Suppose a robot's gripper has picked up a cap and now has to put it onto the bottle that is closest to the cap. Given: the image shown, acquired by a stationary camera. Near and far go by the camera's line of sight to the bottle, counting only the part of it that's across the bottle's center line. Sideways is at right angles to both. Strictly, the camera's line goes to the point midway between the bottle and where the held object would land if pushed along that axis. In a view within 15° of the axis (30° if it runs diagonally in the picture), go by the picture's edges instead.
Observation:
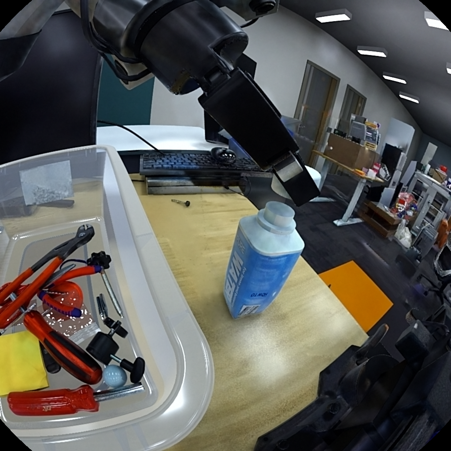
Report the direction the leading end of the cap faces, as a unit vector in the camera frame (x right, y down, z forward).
[-0.08, 0.82, 0.57]
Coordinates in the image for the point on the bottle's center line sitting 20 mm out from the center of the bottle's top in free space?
(287, 189)
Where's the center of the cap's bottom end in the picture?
(293, 190)
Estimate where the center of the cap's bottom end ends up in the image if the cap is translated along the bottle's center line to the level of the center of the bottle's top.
(286, 210)
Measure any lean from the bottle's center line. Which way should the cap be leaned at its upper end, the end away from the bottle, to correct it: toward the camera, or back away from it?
Back away from it
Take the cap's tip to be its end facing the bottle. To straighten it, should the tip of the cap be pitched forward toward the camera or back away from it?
The tip should be pitched forward toward the camera.
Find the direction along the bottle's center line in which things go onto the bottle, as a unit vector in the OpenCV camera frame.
[-0.17, 0.81, 0.55]
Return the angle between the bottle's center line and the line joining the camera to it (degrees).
65
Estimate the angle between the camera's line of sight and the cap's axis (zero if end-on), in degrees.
68
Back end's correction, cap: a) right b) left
a
